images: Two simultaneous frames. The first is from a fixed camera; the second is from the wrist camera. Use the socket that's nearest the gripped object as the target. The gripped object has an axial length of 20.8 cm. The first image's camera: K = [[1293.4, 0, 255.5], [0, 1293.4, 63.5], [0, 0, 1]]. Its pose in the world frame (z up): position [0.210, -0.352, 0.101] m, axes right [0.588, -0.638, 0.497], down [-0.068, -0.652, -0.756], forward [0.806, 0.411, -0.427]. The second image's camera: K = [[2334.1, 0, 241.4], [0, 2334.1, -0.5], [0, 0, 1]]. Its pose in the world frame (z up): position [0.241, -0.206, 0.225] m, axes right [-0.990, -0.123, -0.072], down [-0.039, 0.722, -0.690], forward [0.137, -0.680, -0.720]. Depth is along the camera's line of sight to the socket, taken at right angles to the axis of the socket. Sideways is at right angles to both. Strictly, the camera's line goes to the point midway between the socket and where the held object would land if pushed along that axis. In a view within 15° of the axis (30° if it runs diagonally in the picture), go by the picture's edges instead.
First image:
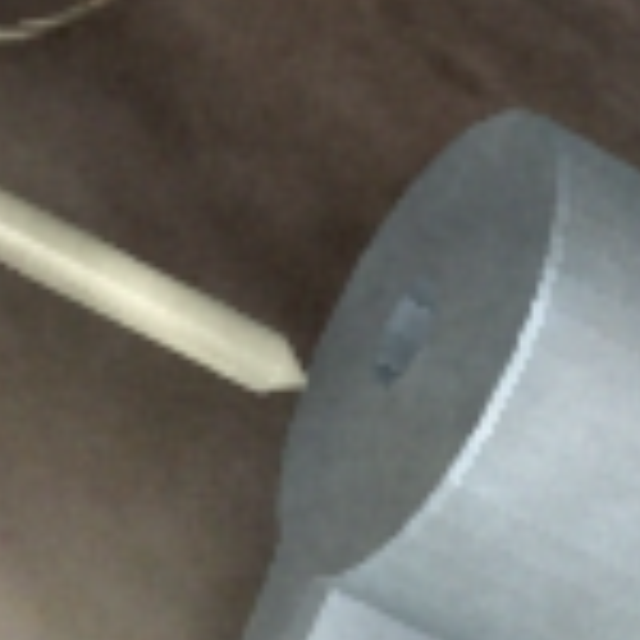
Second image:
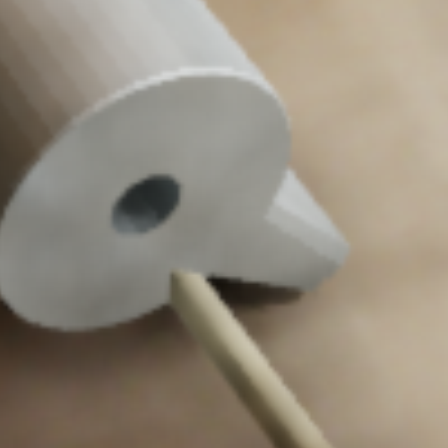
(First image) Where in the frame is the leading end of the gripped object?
(310, 385)
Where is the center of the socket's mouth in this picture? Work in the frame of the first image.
(405, 331)
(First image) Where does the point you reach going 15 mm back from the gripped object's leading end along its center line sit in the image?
(100, 276)
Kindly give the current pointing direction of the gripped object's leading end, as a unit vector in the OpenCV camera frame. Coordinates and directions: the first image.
[0.86, 0.48, 0.17]
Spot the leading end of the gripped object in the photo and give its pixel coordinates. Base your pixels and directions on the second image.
(171, 269)
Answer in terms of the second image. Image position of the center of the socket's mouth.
(146, 205)
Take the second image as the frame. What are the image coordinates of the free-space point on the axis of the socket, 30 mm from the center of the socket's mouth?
(316, 443)
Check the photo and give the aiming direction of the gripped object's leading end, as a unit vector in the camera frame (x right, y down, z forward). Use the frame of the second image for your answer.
[-0.51, -0.59, 0.63]
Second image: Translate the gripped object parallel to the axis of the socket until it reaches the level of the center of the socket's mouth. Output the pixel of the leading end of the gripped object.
(156, 248)
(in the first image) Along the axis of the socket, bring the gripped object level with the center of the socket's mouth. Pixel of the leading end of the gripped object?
(348, 404)
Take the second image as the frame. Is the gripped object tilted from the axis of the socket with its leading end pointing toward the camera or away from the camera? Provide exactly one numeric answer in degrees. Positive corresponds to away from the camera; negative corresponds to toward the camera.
0
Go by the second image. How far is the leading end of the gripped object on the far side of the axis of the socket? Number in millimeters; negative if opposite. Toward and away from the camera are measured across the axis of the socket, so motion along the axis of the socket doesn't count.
6
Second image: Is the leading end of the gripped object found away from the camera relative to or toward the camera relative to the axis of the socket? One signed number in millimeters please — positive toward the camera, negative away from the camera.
-6
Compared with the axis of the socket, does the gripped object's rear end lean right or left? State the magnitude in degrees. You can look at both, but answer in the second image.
right, 1°
